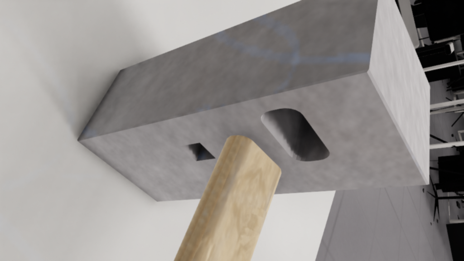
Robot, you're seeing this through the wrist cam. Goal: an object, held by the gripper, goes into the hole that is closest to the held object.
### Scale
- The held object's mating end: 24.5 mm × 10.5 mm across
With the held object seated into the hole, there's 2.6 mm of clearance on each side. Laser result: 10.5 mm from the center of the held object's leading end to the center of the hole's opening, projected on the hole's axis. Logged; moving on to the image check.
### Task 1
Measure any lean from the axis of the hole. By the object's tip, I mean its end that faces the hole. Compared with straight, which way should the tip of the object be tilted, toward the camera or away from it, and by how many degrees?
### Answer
Away from the camera, 7°
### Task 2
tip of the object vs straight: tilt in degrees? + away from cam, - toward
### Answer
-7°
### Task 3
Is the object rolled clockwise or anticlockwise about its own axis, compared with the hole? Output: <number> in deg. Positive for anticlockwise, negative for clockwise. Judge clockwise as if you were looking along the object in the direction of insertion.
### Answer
1
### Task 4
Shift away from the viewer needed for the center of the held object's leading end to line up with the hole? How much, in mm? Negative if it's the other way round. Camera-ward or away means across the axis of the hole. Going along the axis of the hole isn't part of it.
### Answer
-1.0
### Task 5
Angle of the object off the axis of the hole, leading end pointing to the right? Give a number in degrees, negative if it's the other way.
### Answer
5
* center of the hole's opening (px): x=295, y=136
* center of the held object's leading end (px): x=255, y=153
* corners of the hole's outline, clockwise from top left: x=255, y=113, x=295, y=105, x=334, y=158, x=295, y=162
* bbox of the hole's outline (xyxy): [255, 105, 334, 162]
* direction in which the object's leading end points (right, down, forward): [0.36, -0.82, 0.44]
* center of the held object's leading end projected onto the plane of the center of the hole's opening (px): x=263, y=129
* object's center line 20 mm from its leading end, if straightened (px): x=240, y=206
